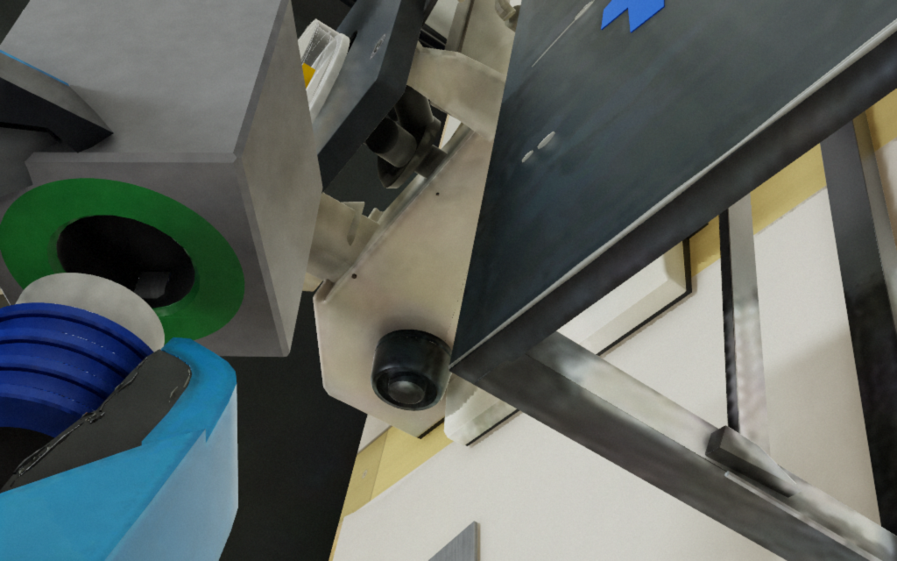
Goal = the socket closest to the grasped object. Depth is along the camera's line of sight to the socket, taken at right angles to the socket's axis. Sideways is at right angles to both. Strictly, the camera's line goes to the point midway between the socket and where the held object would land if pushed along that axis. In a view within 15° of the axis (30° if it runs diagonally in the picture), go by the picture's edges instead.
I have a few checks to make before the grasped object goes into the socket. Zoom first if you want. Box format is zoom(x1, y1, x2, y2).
zoom(0, 81, 480, 561)
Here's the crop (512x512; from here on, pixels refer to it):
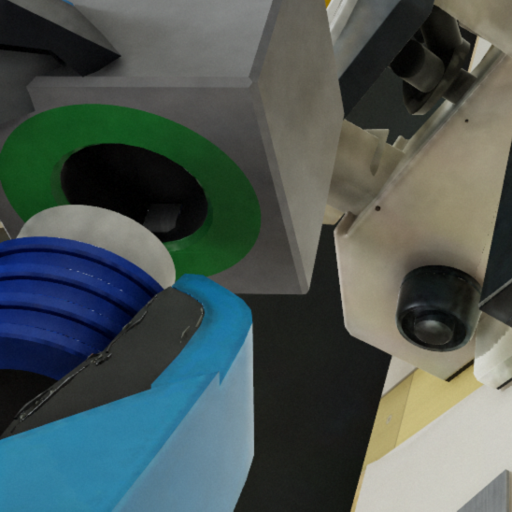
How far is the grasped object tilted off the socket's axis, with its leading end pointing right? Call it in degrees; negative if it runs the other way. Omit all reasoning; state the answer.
+3
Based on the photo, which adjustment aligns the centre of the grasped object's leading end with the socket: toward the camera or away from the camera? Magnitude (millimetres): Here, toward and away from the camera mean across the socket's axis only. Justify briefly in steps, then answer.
Leading end at (99, 258), socket at (132, 200)
Gap along the axis ≈ 21.3 mm
Pushed straight in, it lands at (126, 186)
Its miss has a component of 11.8 px toward the camera
Scale that way ≈ 2.86 px/mm
Offset = 11.8 / 2.86 = 4.1 mm
Answer: away, 4.1 mm
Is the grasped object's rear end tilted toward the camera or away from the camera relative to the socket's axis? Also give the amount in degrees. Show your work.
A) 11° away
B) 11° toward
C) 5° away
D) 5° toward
Leading end at (99, 258)
30 mm back along its center line: (47, 372)
If it were straight, that would be at (52, 381)
The difference has a component of 6.7 px toward the camera
At about 2.73 px/mm, that's 6.7 / 2.73 = 2.5 mm
Its rear end leans asin(2.5 / 30) = 5° that way, so its leading end points away from the camera
Answer: D
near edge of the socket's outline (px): (150, 152)
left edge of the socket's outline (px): (53, 174)
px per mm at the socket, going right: 4.6
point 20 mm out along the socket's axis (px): (107, 268)
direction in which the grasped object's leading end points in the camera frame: [0.03, -0.67, 0.74]
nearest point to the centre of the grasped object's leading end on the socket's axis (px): (105, 272)
